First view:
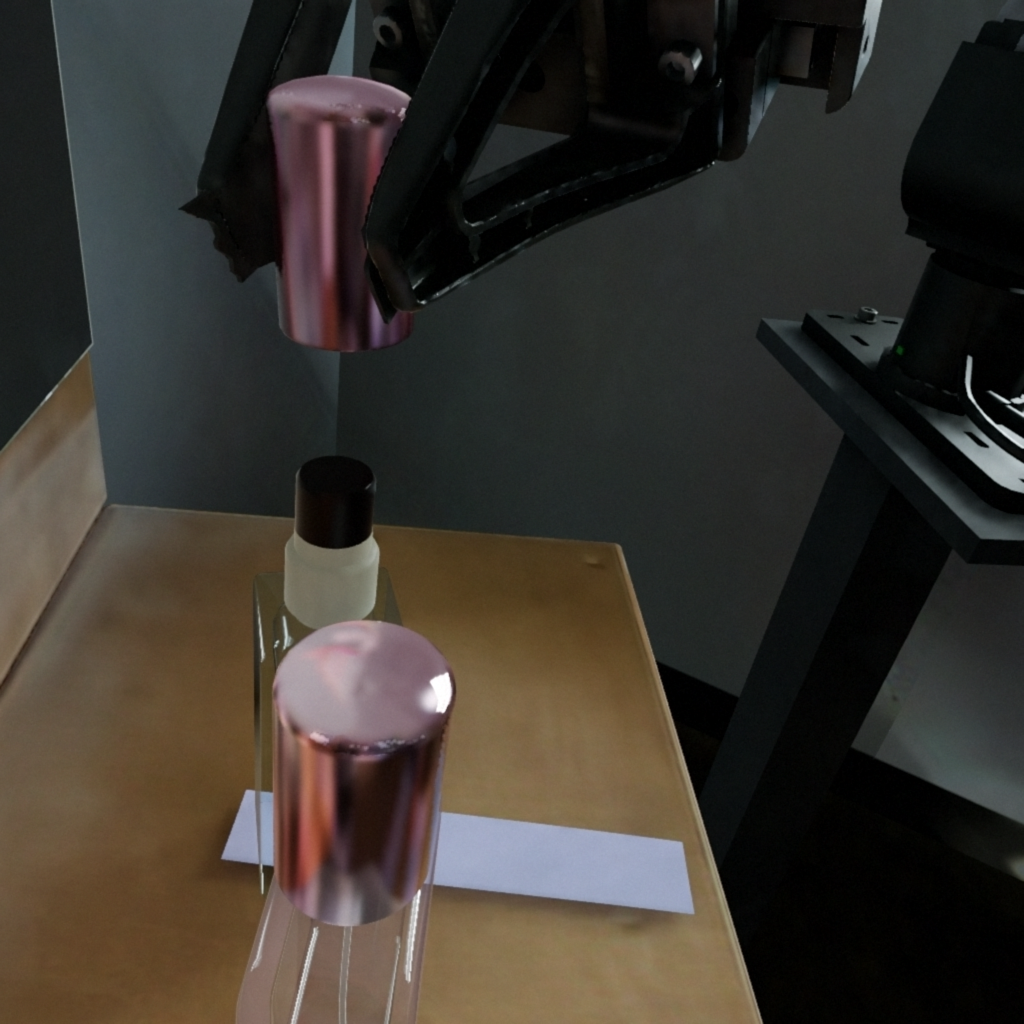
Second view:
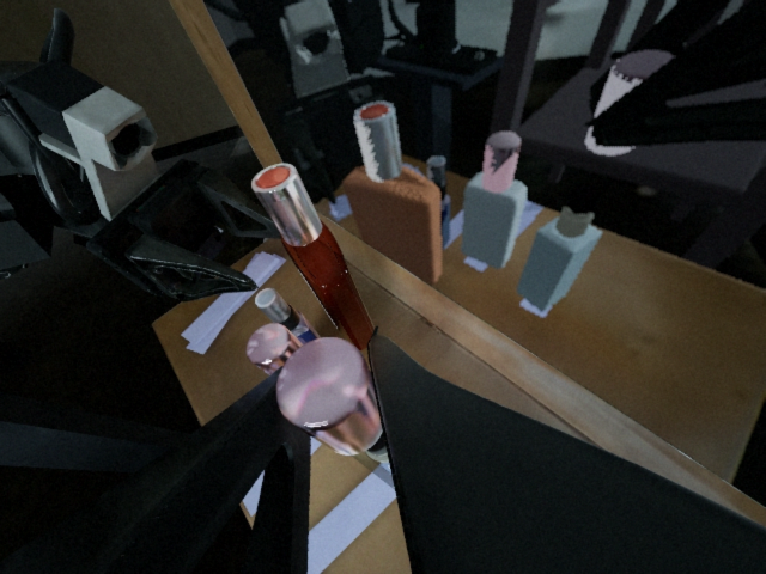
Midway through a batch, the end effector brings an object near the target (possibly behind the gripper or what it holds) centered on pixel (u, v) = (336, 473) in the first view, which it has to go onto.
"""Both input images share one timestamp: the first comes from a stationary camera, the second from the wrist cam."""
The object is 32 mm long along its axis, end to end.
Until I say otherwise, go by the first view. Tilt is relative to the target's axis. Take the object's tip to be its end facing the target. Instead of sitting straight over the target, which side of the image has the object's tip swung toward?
Right
